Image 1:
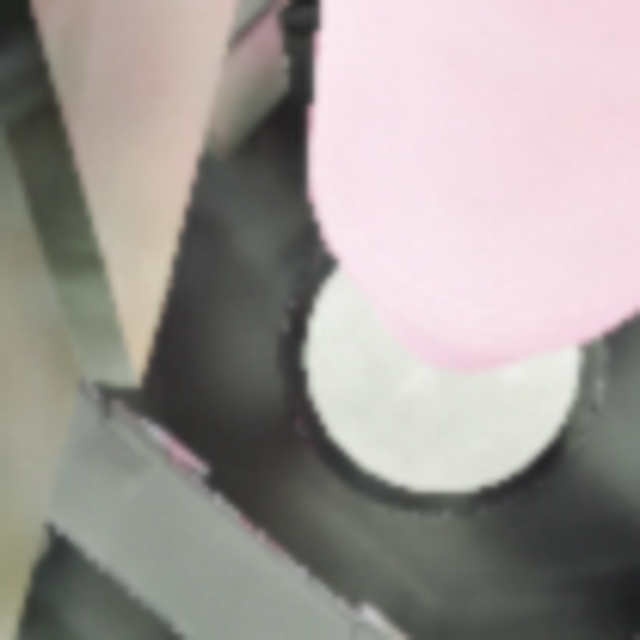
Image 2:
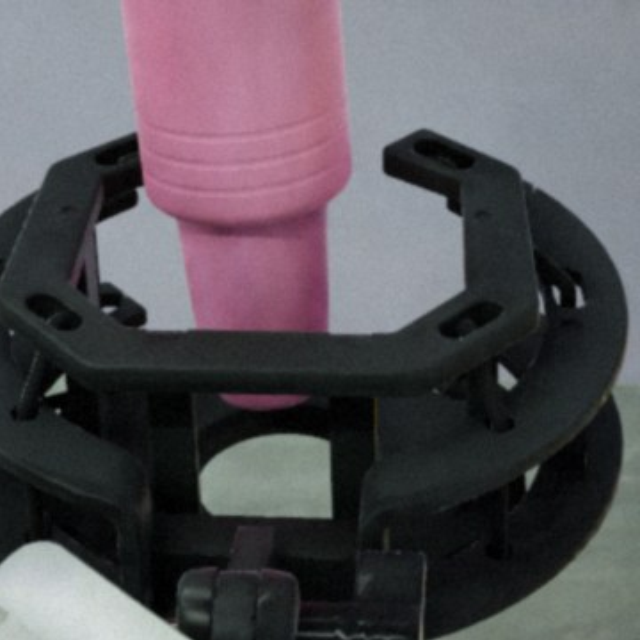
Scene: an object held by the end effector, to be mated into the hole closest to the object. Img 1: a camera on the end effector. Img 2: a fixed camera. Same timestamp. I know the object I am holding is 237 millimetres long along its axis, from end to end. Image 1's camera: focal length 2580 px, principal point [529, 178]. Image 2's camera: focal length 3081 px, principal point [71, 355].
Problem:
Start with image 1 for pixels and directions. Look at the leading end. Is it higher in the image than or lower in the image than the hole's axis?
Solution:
higher
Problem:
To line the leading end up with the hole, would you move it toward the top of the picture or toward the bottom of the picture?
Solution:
down
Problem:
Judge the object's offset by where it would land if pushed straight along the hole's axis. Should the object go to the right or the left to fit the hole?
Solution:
It should go to the left.
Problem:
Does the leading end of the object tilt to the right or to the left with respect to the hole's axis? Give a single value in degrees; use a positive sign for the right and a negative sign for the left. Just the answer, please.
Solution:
-2
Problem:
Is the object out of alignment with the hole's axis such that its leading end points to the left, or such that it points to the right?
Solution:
left
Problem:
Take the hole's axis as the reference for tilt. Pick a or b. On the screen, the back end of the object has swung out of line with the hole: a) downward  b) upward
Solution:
b
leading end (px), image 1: [462, 292]
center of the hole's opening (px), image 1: [441, 352]
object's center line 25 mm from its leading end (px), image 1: [489, 211]
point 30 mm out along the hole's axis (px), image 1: [456, 324]
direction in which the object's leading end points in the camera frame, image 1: [-0.12, 0.32, 0.94]
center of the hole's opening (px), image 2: [280, 464]
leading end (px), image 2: [269, 389]
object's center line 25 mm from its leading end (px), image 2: [255, 245]
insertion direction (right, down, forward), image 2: [0.06, 0.81, 0.58]
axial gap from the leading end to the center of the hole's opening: 11.2 mm
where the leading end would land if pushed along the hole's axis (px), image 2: [271, 446]
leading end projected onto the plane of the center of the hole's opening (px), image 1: [456, 304]
